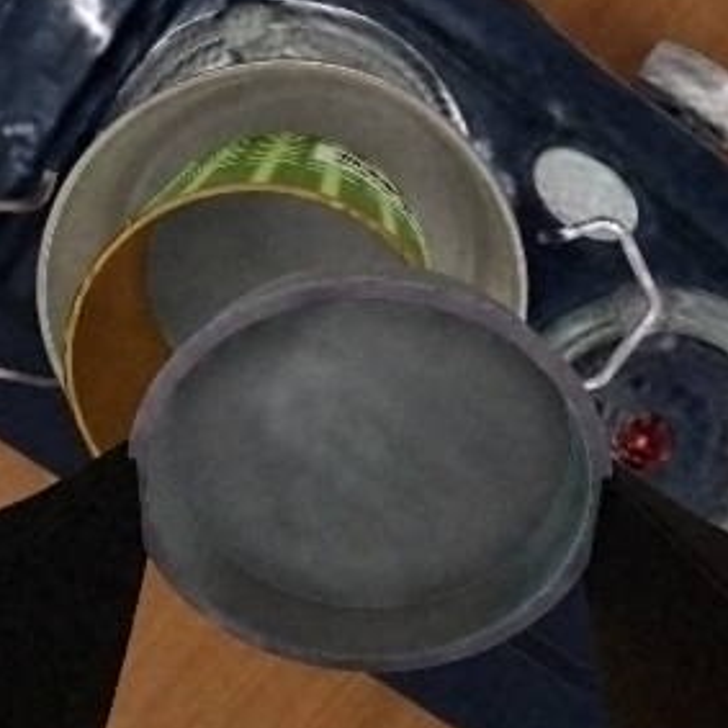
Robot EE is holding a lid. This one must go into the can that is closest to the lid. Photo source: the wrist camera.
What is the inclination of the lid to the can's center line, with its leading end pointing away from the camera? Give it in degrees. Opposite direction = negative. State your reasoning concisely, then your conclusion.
If it were straight, the lid would be seen about 30° from end-on
It's seen about 38° from end-on
Its back end leans 38 - 30 = 8° farther from the camera, so its leading end points closer to the camera
Answer: -8
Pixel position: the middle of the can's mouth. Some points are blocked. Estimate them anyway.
(259, 373)
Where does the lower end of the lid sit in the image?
(368, 444)
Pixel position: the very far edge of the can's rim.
(240, 539)
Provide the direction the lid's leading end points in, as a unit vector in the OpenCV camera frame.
[0.02, -0.36, 0.93]
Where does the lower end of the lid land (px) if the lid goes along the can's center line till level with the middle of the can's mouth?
(367, 395)
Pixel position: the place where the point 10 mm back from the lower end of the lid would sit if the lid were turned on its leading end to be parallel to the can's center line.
(368, 483)
